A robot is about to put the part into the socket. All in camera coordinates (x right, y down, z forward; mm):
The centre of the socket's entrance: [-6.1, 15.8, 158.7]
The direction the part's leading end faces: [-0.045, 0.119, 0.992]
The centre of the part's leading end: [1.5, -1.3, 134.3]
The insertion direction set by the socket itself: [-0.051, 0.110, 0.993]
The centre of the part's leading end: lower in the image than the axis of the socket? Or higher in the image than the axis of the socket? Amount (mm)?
Higher, 14 mm

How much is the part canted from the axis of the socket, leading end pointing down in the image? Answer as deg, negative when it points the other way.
1

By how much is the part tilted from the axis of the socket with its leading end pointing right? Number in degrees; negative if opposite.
0

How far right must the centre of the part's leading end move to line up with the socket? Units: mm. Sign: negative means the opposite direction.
-6
